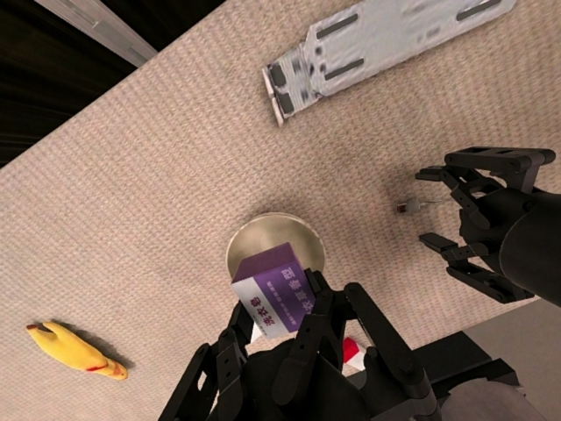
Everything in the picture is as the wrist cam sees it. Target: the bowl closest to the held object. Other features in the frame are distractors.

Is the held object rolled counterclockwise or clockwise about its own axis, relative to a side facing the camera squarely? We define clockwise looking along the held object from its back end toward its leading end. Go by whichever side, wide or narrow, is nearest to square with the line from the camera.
counterclockwise
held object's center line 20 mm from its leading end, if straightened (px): [278, 287]
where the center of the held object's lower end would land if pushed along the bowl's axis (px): [278, 269]
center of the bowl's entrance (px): [276, 263]
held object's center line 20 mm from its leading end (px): [277, 286]
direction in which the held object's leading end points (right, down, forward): [0.02, -0.27, 0.96]
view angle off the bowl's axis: 33°
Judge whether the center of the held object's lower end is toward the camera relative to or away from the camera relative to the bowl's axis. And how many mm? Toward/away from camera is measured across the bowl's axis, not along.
8.9 mm away
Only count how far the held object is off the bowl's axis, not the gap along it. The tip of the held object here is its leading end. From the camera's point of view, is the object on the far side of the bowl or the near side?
The far side
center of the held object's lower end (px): [278, 274]
